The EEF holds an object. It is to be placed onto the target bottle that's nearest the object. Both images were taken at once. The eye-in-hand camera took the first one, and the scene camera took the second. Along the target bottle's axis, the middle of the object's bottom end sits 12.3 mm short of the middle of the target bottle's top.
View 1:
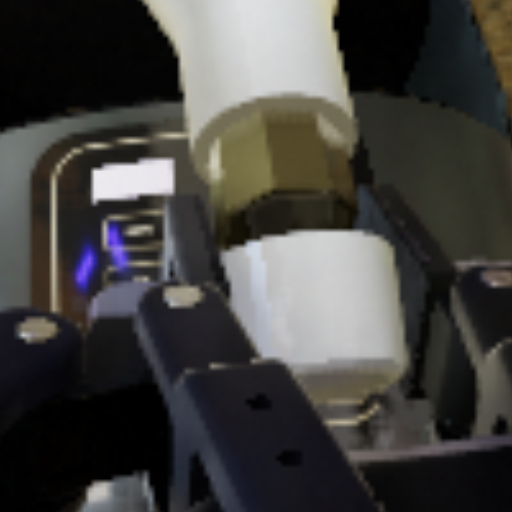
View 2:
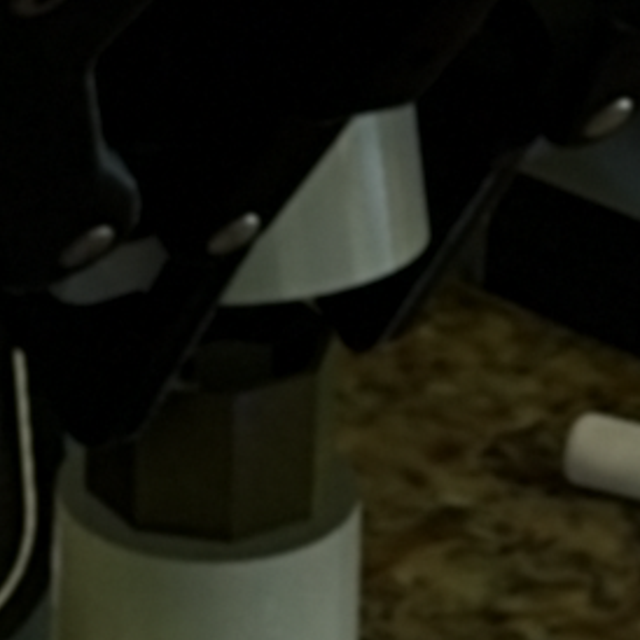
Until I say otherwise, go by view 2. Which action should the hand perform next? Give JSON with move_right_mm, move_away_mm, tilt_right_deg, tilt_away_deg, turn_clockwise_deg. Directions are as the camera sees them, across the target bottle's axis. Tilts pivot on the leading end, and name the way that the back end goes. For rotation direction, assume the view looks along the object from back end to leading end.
{"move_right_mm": -5.3, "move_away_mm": 5.0, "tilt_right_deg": 8, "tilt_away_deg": -8, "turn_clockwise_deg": 0}
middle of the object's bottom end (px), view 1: (297, 267)
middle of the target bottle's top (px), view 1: (288, 227)
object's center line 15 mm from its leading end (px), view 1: (308, 358)
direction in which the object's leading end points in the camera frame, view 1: [-0.03, -0.86, 0.51]
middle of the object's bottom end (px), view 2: (269, 248)
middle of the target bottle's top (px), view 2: (212, 335)
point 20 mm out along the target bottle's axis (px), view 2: (217, 153)
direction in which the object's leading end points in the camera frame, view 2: [0.12, 0.92, 0.37]
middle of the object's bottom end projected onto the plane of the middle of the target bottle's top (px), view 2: (266, 360)
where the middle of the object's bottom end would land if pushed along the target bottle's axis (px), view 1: (287, 204)
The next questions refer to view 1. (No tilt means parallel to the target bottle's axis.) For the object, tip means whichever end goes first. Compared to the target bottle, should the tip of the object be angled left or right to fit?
Left.
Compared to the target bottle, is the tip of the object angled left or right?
Right.
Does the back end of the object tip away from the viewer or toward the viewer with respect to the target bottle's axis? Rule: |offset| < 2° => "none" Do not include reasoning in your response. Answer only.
away
